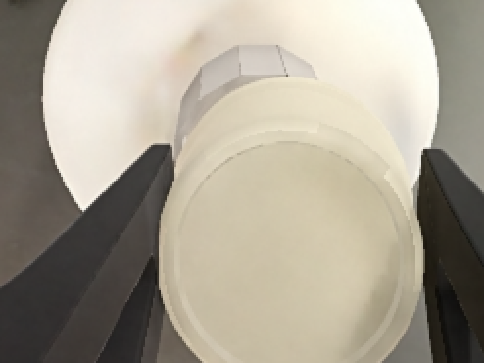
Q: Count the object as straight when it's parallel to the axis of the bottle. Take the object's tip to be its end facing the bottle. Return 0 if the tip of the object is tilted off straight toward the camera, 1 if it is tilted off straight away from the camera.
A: 1
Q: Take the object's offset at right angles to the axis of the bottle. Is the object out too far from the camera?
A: Yes
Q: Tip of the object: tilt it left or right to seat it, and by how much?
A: Left by 5.7°
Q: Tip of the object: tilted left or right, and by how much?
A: Right by 5.7°
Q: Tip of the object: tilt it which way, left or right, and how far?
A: 5.7° to the left
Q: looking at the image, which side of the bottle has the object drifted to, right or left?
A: right
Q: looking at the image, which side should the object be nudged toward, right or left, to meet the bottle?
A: left
